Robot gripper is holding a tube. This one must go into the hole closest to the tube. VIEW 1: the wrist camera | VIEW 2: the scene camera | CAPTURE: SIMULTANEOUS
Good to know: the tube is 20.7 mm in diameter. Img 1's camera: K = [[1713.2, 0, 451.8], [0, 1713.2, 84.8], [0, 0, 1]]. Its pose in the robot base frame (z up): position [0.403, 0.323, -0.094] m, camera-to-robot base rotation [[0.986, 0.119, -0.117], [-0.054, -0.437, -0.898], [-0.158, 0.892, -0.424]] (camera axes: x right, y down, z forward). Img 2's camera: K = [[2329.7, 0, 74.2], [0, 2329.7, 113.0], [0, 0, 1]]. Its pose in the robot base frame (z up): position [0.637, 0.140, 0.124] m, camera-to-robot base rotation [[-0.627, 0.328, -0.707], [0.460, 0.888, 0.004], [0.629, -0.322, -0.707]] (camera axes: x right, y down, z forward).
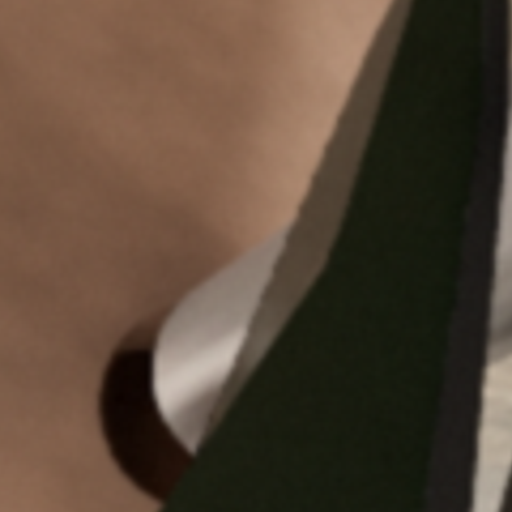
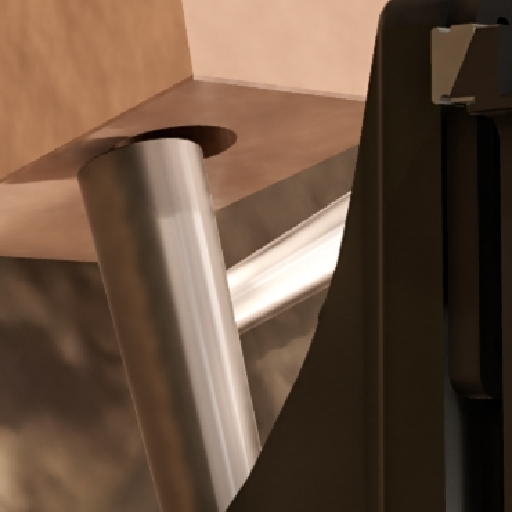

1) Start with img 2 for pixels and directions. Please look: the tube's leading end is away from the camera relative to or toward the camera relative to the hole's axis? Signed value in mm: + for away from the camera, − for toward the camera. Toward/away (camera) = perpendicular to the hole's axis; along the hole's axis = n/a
0
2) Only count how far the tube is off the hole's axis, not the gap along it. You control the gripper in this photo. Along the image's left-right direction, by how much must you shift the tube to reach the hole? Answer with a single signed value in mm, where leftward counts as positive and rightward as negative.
-6 mm
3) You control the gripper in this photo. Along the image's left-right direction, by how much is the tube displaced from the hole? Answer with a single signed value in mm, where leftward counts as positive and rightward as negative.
+6 mm
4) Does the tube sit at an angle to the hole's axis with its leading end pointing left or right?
left
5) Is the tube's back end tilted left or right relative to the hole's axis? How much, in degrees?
right, 4°
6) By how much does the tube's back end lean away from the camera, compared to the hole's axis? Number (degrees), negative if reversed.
-1
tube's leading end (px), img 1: [253, 371]
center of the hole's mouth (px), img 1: [204, 404]
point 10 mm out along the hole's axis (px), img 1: [232, 385]
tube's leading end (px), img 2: [138, 161]
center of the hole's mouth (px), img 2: [171, 147]
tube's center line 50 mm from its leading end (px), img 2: [206, 461]
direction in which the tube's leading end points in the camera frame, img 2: [-0.20, -0.92, 0.33]
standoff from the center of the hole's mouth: 2 mm
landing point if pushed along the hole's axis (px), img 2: [137, 152]
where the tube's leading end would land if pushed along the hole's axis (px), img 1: [248, 374]
